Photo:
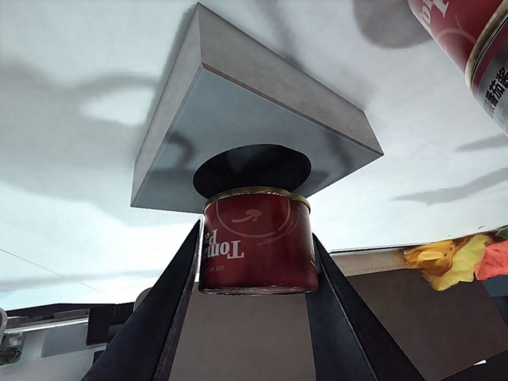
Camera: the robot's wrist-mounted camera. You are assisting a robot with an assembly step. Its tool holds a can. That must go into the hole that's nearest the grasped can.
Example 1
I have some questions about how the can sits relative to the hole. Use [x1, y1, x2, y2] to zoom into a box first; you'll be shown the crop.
[130, 90, 340, 300]
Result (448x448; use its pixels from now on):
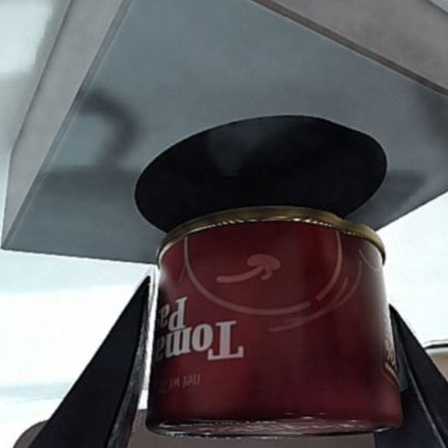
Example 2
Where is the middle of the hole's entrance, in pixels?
(263, 194)
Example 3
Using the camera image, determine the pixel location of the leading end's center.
(270, 257)
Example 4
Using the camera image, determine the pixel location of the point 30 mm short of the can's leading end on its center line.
(273, 386)
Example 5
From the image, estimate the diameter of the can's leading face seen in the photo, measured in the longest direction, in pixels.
227 px
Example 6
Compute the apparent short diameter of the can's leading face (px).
89 px
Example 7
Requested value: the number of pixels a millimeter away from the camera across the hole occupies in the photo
2.1
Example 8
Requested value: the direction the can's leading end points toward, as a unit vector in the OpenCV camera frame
[-0.01, -0.88, 0.47]
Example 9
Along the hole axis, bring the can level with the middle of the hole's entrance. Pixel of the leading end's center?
(265, 224)
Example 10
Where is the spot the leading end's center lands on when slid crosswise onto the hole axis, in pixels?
(269, 231)
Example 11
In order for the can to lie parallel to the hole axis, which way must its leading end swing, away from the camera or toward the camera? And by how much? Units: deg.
Toward, 2 degrees
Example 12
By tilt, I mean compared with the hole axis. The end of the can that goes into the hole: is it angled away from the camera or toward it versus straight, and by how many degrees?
Away from the camera, 2°
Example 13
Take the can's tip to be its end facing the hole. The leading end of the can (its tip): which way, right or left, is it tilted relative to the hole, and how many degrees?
Right, 7°
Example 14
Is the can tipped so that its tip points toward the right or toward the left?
Its tip points toward the right.
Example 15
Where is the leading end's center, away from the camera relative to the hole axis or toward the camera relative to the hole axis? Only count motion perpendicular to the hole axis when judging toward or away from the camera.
Away
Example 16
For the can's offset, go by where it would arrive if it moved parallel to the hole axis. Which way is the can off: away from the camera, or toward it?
away
